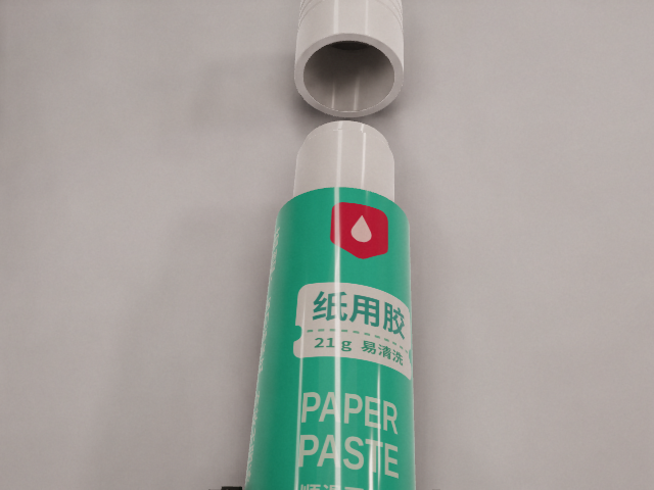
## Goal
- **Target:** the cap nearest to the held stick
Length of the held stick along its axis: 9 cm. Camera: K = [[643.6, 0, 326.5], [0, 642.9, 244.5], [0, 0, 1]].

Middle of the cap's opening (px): (348, 78)
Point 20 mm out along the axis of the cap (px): (346, 142)
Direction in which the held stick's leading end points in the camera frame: [0.05, -0.83, 0.55]
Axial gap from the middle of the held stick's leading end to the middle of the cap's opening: 25.3 mm
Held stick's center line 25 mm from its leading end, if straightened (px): (342, 253)
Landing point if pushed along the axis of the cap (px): (348, 67)
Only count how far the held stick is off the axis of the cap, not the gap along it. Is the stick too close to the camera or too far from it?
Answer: Too close
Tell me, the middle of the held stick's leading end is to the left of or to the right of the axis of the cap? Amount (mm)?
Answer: 0.1 mm left
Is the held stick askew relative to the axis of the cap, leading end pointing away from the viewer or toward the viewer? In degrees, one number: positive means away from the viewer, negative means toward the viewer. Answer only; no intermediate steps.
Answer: -1
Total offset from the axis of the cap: 3.2 mm
